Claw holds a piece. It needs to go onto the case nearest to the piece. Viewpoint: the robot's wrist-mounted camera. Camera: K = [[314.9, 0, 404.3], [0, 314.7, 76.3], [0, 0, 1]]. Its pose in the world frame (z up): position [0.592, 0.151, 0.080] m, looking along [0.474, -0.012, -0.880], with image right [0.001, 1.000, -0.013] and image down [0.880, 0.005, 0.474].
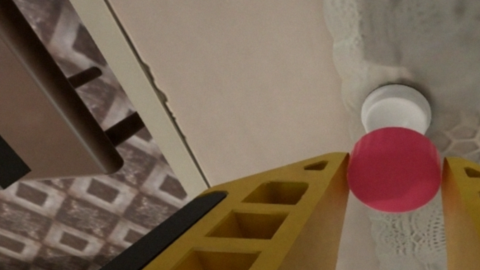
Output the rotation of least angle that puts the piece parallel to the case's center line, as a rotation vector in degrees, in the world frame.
[0, 0, 0]

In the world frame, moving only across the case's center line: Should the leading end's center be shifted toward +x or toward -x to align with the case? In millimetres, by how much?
8.1 mm +x

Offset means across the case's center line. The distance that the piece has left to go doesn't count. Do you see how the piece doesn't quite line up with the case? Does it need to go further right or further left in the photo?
It needs to go further left.

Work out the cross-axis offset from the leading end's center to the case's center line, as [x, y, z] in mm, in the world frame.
[8.1, -1.3, 0.0]

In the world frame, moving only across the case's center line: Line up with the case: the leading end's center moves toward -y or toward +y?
-y

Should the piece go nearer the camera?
No

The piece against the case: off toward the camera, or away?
toward the camera

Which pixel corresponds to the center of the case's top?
(395, 124)

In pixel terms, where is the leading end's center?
(395, 162)

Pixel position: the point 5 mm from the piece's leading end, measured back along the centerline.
(394, 174)

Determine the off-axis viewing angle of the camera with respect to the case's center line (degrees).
37.1

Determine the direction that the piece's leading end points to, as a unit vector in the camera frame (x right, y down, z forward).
[0.02, -0.47, 0.88]

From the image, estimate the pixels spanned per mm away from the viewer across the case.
2.0

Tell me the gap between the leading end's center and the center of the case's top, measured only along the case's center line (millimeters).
30.3

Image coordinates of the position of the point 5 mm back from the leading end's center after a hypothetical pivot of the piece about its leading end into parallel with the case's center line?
(394, 174)

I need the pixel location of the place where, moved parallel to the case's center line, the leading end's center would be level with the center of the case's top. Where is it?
(398, 108)

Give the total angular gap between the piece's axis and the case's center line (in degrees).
0.5
